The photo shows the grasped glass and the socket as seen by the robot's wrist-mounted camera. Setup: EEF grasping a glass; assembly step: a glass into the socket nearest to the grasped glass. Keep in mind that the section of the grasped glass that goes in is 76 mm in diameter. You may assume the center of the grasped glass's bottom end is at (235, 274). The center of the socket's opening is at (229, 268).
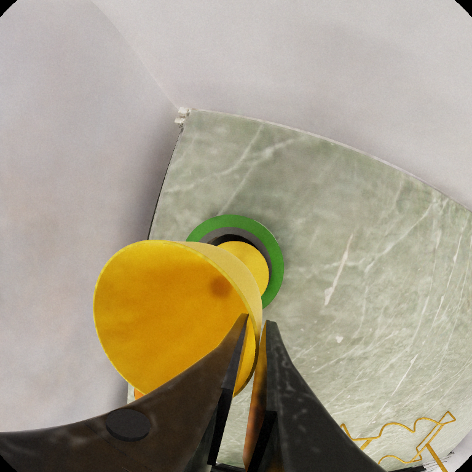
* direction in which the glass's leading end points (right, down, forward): [0.19, 0.00, 0.98]

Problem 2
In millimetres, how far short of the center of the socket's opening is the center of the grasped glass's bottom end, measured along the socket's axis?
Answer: Unclear at this size: probably 0 to 25 mm. A closer look would help.
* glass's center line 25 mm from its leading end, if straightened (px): (231, 280)
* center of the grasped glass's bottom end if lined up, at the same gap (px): (229, 269)

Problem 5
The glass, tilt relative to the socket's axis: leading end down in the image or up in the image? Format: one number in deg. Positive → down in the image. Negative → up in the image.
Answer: 3

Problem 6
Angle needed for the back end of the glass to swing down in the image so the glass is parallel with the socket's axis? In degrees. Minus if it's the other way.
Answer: 3

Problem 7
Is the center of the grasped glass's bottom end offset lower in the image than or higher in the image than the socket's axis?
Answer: lower

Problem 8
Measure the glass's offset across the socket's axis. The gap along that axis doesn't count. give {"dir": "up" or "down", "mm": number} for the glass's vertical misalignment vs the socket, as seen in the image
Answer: {"dir": "down", "mm": 6.0}

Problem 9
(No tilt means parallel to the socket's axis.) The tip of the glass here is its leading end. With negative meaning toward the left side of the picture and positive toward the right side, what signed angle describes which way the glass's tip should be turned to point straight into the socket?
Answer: -2°
